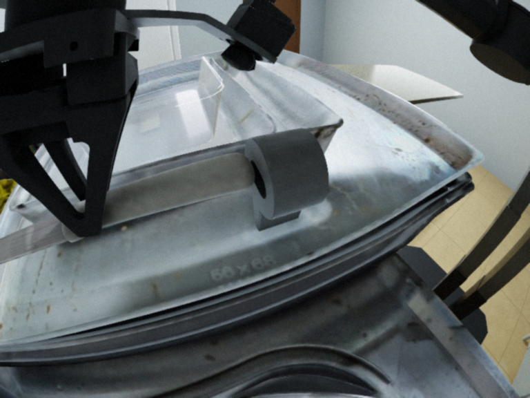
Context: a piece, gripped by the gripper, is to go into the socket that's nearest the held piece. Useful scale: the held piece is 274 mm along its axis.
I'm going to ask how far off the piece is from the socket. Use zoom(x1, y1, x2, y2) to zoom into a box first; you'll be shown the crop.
zoom(130, 30, 360, 260)
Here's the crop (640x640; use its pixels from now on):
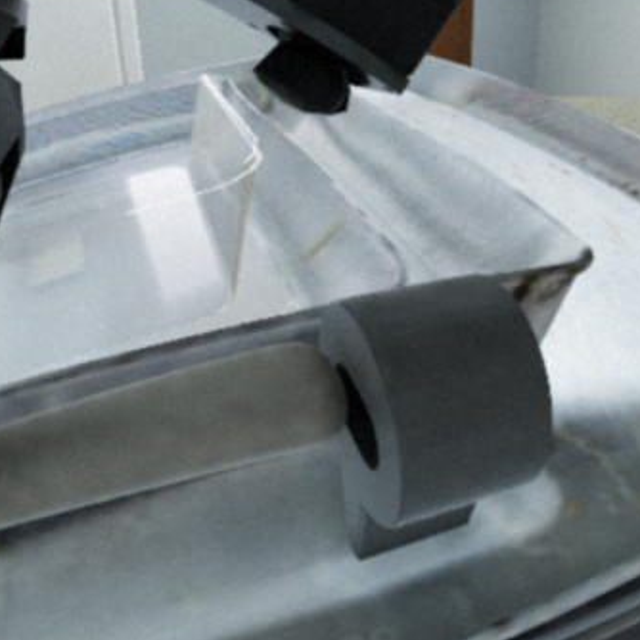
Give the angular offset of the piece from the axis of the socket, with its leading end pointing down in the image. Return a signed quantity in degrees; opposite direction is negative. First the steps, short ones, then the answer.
Leading end at [337, 384]
50 mm back along its center line: [107, 449]
If it were straight, that would be at [106, 445]
The difference has a component of 3.8 px down in the image
At about 4.95 px/mm, that's 3.8 / 4.95 = 0.8 mm
Its tail end leans asin(0.8 / 50) = 1° that way, so its leading end points up in the image
=> -1
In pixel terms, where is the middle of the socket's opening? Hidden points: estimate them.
[355, 415]
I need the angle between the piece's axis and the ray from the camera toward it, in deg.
76
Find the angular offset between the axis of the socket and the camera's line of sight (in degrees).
75
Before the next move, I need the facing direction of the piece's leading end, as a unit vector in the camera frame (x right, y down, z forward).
[0.92, -0.28, 0.26]
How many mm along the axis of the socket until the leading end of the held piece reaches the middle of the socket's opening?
2.0 mm
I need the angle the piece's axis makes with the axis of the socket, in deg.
1
